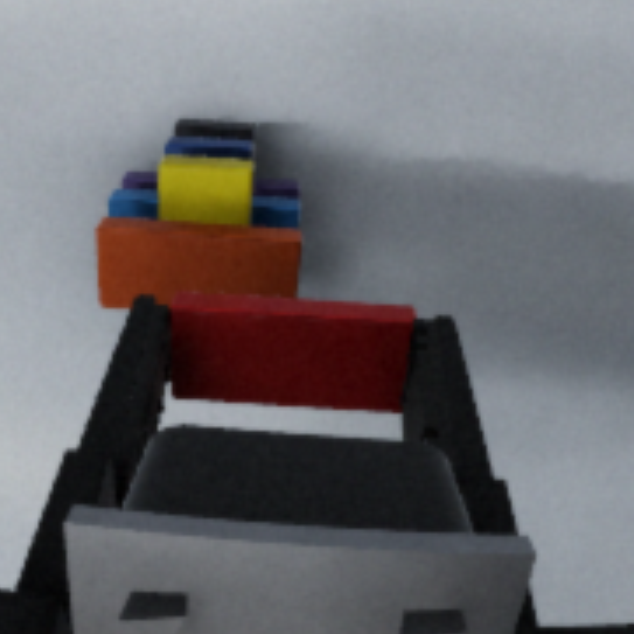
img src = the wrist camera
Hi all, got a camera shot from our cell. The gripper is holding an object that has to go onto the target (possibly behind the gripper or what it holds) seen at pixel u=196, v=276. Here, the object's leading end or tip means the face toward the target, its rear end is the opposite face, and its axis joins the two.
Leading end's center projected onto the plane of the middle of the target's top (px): [294, 281]
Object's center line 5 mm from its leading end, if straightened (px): [291, 358]
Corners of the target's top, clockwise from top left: [93, 227], [303, 241], [295, 325], [97, 309]
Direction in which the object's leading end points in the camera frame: [0.06, -0.51, 0.86]
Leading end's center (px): [291, 343]

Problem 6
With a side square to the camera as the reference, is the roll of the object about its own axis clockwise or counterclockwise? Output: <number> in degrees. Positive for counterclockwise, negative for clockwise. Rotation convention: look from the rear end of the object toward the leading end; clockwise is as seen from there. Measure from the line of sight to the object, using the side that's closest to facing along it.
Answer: -1
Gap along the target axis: 23.8 mm
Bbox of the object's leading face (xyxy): [174, 288, 415, 394]
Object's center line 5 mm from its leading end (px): [291, 358]
